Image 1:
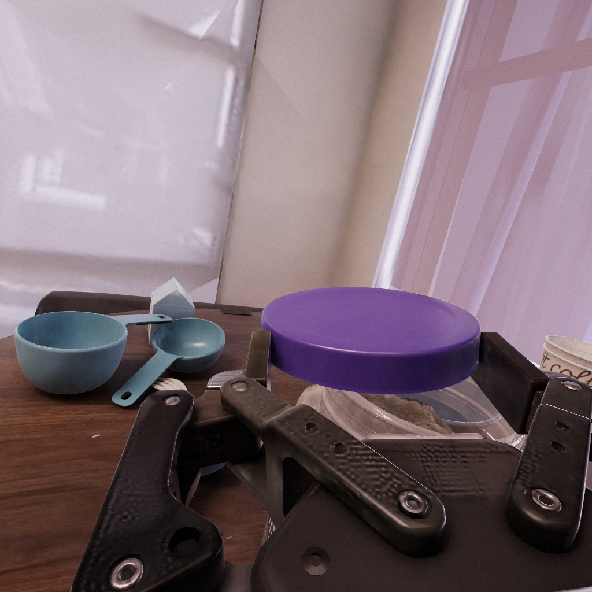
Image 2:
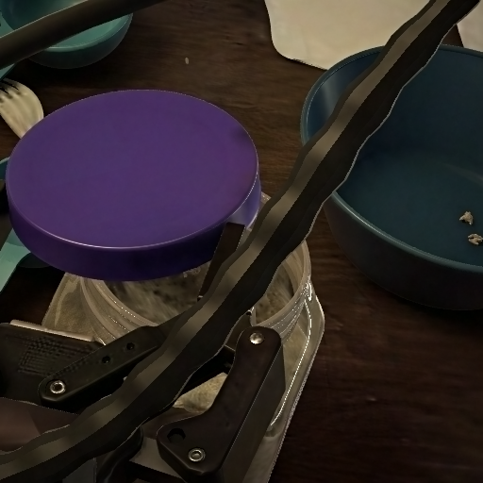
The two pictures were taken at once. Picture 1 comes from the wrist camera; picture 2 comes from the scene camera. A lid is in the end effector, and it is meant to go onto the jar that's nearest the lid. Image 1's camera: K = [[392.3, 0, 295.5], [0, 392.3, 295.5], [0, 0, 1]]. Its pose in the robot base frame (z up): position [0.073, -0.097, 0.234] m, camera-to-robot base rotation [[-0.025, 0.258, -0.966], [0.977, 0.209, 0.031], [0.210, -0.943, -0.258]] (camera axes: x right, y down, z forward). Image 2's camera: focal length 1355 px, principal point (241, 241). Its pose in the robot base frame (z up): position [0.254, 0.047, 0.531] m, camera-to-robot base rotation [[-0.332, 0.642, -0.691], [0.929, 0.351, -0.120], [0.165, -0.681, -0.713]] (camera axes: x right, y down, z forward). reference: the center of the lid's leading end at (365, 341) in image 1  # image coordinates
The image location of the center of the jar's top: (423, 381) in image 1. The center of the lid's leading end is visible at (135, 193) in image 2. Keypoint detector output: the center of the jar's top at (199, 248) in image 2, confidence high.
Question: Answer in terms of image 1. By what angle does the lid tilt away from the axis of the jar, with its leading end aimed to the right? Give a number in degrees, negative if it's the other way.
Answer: +11.0
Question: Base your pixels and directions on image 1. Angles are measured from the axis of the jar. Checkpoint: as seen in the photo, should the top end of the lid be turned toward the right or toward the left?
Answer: right
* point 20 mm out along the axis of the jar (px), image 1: (437, 340)
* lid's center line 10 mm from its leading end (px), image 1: (366, 320)
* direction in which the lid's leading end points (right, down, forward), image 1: [-0.01, 0.97, 0.26]
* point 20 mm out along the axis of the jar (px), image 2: (207, 211)
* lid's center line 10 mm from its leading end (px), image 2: (133, 172)
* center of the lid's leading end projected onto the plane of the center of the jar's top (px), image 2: (132, 214)
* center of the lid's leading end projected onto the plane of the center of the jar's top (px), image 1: (358, 363)
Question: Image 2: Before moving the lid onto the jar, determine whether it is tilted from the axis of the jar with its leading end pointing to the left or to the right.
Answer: right
